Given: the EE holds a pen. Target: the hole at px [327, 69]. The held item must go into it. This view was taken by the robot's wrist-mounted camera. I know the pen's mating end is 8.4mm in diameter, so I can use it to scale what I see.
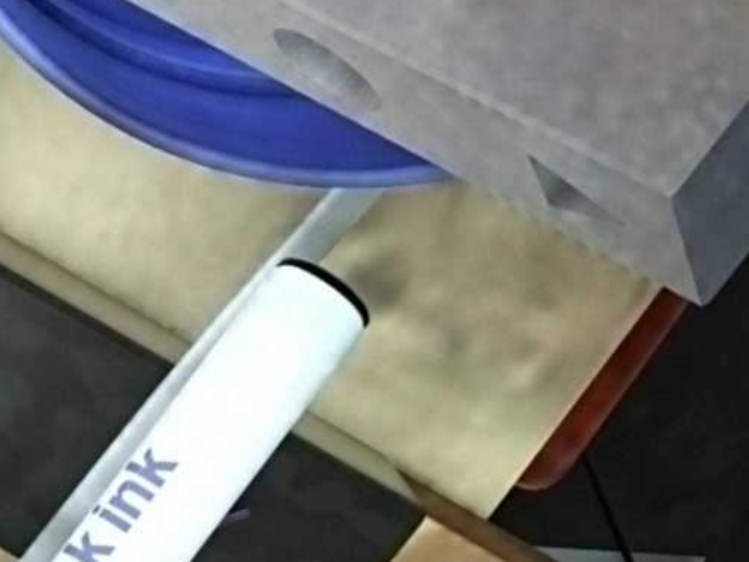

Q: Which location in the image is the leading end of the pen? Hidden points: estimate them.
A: [328, 286]
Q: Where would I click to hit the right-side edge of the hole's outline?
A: [381, 108]
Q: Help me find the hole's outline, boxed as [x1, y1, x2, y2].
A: [273, 28, 382, 110]
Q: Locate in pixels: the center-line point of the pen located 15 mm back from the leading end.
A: [208, 445]
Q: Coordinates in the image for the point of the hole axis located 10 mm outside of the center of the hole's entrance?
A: [250, 173]
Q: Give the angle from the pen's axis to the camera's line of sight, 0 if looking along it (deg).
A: 75
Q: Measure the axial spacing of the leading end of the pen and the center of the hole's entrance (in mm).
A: 15
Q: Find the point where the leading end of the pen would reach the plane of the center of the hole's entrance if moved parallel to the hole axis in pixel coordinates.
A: [456, 118]
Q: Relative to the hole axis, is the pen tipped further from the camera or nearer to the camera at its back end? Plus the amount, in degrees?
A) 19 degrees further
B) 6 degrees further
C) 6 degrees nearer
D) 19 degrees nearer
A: C
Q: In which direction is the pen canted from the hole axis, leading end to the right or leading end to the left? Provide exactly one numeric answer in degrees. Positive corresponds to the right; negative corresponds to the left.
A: 0
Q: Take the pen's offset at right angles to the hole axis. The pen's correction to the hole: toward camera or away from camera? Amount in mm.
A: Away from camera, 10 mm.
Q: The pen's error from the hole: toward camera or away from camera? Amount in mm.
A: Toward camera, 10 mm.
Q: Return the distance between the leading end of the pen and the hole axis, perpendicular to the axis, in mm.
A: 15
